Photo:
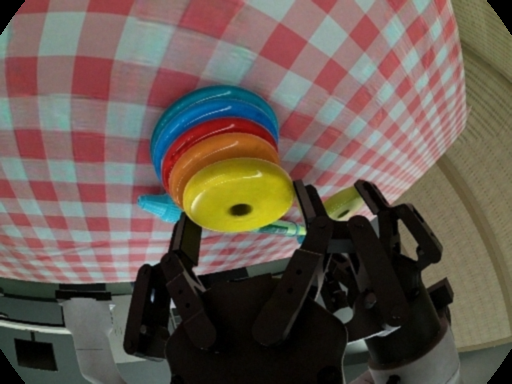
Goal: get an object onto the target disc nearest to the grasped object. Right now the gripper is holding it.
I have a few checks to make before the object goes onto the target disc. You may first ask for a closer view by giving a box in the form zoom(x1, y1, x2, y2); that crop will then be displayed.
zoom(120, 60, 340, 280)
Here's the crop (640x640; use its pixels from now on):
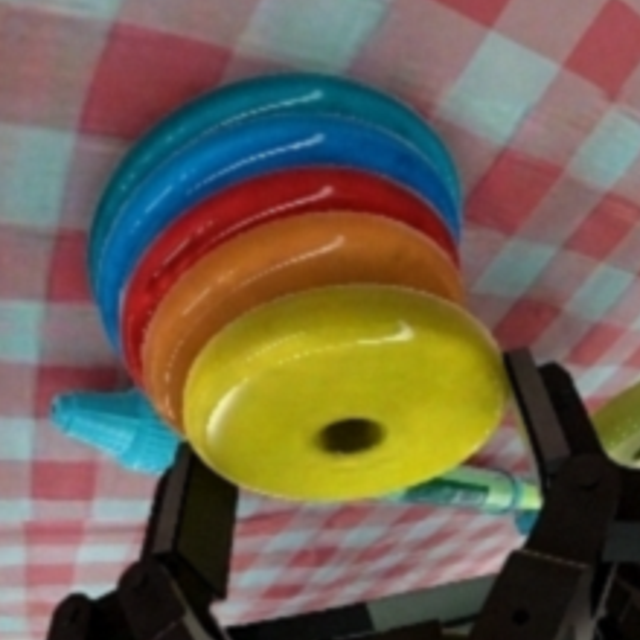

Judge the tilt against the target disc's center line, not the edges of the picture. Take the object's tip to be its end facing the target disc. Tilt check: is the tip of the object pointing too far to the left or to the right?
right

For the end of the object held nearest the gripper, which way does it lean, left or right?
left

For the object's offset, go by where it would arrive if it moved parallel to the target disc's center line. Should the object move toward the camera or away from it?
away

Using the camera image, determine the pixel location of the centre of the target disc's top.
(316, 372)

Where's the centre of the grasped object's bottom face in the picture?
(344, 388)

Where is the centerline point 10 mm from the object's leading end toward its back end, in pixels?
(348, 423)

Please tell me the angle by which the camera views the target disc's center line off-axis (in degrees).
54

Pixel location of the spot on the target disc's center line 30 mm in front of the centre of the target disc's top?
(352, 471)

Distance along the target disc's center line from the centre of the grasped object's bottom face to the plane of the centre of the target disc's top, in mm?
10.9 mm

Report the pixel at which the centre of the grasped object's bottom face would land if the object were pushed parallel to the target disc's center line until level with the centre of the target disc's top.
(331, 354)
